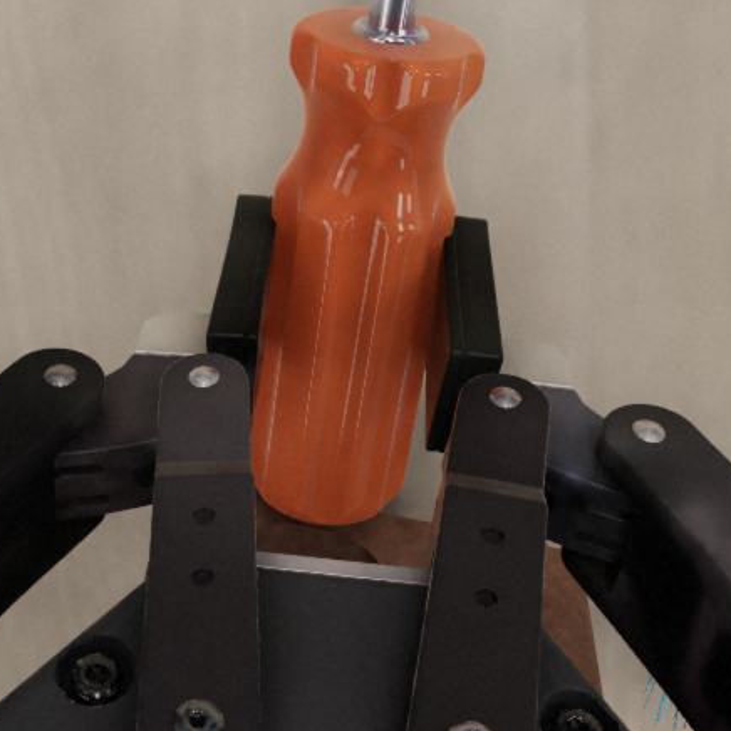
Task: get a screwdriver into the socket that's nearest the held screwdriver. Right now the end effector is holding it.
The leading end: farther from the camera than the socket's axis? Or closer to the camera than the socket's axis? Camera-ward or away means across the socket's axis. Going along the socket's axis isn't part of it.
Farther
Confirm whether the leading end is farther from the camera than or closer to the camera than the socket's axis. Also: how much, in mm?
Farther, 23 mm
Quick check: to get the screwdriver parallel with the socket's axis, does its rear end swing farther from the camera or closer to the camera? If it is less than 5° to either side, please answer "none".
Closer
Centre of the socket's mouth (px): (305, 601)
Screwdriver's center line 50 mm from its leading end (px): (357, 243)
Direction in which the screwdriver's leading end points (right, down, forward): [-0.10, 0.88, 0.46]
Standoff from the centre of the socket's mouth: 4 mm
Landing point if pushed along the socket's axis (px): (316, 501)
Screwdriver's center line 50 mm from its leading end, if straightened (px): (387, 268)
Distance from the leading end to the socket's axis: 23 mm
